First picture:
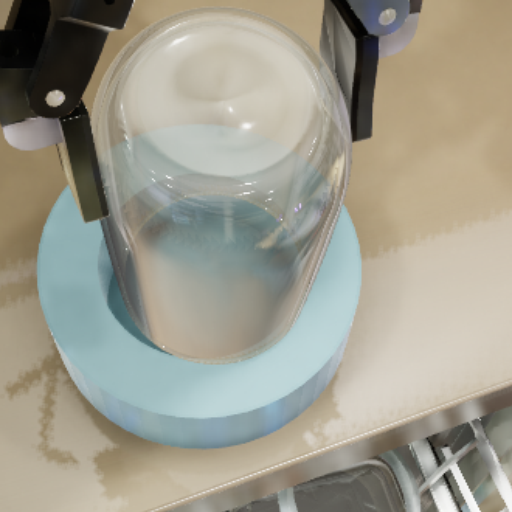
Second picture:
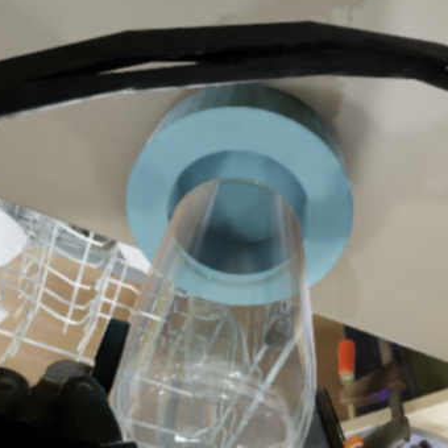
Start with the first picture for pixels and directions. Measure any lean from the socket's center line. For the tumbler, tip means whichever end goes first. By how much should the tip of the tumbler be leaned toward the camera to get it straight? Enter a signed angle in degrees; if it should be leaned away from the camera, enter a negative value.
2°
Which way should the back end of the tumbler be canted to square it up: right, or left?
It should be canted left.
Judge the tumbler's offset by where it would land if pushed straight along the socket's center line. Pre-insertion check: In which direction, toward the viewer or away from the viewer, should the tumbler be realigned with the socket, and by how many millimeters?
Away from the viewer, 7 mm
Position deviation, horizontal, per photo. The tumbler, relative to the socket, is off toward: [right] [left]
Right
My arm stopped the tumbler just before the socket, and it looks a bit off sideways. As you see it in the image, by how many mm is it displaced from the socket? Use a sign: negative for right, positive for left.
-5 mm
